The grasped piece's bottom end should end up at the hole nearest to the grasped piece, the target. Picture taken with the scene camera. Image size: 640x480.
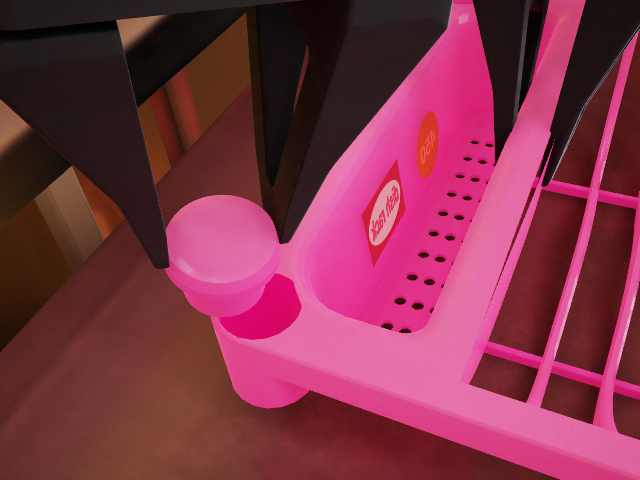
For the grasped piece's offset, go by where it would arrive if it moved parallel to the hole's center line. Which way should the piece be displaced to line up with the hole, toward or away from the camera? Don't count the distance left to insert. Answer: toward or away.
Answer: toward
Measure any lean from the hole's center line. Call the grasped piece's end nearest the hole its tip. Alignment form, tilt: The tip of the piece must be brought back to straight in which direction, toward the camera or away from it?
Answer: The tip must be brought back 11° toward the camera.
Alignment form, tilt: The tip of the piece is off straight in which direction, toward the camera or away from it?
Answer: The tip is off straight by 11° away from the camera.
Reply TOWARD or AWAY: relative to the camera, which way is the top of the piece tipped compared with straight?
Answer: TOWARD
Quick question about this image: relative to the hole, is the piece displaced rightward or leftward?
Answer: It's displaced leftward.
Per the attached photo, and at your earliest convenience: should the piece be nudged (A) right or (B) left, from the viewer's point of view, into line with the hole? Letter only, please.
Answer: A
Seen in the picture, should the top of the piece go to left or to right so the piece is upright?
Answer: left
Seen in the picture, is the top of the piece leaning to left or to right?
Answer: right
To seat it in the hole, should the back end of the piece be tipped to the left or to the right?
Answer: left
